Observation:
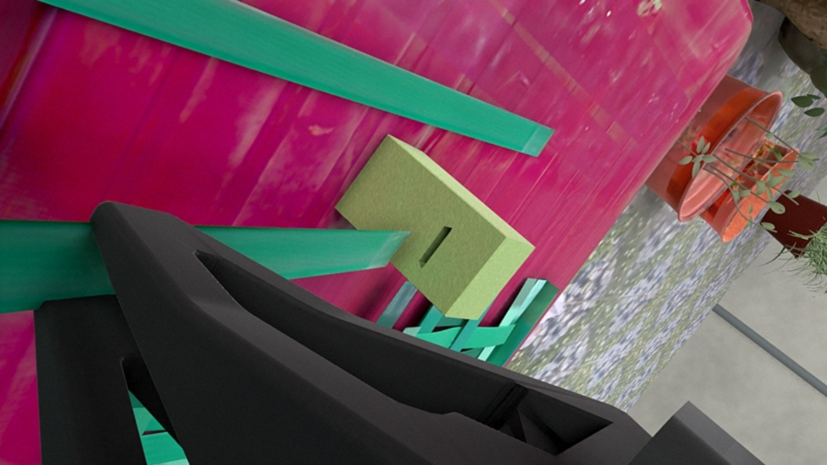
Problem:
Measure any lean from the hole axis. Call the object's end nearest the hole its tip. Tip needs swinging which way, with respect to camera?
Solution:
Toward the camera.

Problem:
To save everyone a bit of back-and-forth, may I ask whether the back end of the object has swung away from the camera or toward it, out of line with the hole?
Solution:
Toward

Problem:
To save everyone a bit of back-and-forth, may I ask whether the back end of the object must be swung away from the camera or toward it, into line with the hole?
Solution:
Away

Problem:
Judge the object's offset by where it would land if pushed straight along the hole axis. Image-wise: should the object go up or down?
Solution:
Up

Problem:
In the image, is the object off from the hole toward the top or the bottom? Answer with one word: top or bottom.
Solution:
bottom

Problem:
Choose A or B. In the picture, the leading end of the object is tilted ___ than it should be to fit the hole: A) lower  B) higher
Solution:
B

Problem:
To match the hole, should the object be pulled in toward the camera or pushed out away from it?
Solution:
Pulled in

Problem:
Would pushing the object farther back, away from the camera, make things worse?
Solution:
Yes

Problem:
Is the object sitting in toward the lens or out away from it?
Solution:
out
